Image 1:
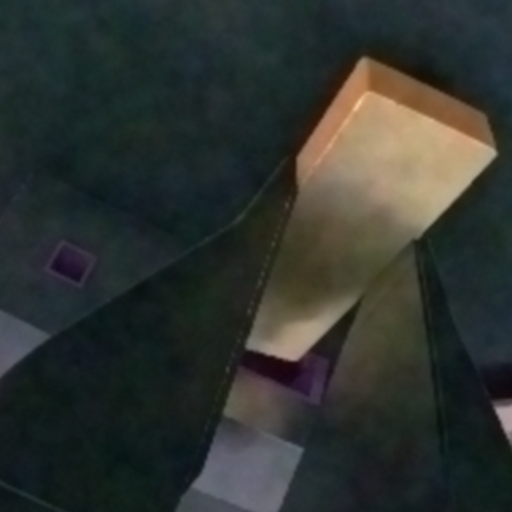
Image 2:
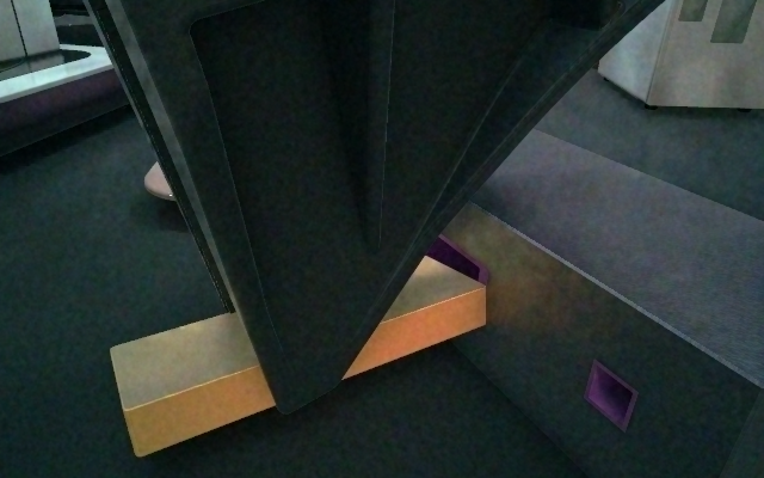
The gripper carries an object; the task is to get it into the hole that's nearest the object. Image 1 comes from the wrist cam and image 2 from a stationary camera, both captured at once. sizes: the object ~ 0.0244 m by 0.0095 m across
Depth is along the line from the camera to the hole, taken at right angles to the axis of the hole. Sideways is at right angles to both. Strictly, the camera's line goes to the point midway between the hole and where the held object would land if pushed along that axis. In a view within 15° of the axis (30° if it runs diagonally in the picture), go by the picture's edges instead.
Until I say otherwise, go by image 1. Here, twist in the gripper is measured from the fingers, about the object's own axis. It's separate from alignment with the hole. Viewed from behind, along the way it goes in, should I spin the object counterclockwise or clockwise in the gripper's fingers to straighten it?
clockwise
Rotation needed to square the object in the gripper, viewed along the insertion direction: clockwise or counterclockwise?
Clockwise
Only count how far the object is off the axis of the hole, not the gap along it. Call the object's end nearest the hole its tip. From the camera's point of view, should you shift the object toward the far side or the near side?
The near side
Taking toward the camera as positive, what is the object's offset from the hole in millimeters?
-1.4 mm
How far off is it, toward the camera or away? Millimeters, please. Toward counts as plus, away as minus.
-1.4 mm
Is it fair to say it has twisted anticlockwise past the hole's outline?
Yes
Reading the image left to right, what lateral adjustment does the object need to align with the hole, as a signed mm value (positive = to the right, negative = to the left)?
+6.7 mm
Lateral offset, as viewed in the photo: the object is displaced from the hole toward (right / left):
Left
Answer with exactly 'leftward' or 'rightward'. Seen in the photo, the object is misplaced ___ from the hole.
leftward
